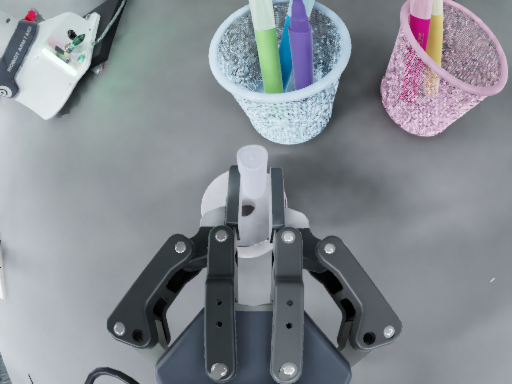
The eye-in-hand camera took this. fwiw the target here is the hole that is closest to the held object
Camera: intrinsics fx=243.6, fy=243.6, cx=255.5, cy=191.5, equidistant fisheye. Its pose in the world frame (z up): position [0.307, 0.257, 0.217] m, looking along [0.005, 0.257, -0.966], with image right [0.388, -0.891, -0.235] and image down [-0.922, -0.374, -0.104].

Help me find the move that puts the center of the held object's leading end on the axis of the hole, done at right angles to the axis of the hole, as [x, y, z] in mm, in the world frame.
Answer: [-4.8, 6.0, 2.3]
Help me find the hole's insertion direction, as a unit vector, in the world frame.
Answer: [-0.40, 0.03, -0.92]
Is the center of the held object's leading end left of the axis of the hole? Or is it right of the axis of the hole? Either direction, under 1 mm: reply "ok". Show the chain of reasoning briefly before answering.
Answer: Leading end at x=253, y=187, hole at x=243, y=204
Gap along the axis ≈ 20.7 mm
Pushed straight in, it lands at x=254, y=201
Its miss has a component of 11.6 px right
Scale that way ≈ 1.45 px/mm
Offset = 11.6 / 1.45 = 8.0 mm
Answer: right
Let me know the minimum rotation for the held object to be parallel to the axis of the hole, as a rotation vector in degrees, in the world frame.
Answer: [-2, 0, 1]
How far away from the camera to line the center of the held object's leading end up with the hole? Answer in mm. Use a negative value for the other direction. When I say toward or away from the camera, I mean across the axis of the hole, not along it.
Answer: -0.9
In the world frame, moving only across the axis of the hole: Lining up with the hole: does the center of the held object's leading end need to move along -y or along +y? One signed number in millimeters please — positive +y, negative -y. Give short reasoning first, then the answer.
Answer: Move right ≈ -8.0 mm, along [0.52, -0.82, -0.25]
Move farther from the camera ≈ -0.9 mm, along [0.76, 0.58, -0.31]
y: -8.0 × -0.82 + -0.9 × 0.58 = 6.0 mm
Answer: 6.0
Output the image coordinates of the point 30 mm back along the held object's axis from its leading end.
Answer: x=252, y=160
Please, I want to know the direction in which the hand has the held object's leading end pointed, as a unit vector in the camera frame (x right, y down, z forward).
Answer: [0.01, 0.43, 0.90]
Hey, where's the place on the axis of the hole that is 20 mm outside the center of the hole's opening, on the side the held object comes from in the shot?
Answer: x=240, y=191
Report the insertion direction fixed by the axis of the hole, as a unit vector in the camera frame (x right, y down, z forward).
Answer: [0.04, 0.45, 0.89]
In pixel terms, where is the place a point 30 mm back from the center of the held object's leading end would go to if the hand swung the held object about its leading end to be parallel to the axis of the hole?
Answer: x=250, y=159
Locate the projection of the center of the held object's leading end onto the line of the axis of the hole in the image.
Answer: x=240, y=190
